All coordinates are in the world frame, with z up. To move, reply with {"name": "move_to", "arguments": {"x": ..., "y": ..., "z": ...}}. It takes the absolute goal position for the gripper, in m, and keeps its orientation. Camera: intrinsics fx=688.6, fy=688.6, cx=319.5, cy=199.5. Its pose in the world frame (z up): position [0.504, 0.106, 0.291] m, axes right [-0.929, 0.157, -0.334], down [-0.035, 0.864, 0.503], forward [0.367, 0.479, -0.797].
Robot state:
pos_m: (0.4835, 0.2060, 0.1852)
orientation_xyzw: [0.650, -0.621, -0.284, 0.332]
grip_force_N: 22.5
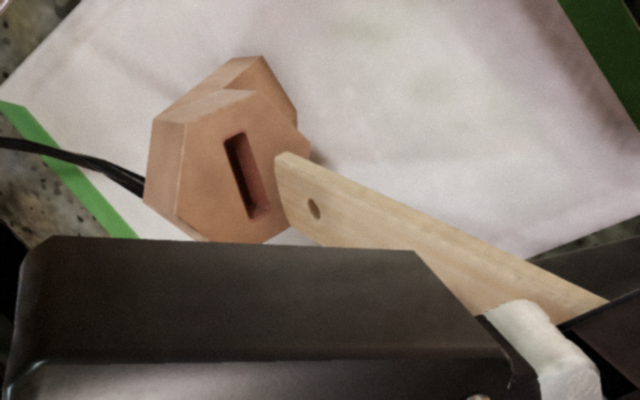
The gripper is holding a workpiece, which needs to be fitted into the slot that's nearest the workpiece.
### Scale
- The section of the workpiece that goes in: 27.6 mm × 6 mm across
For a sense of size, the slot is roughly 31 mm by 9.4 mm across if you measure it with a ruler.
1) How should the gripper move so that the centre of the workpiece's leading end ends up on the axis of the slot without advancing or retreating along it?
{"name": "move_to", "arguments": {"x": 0.4866, "y": 0.2017, "z": 0.1893}}
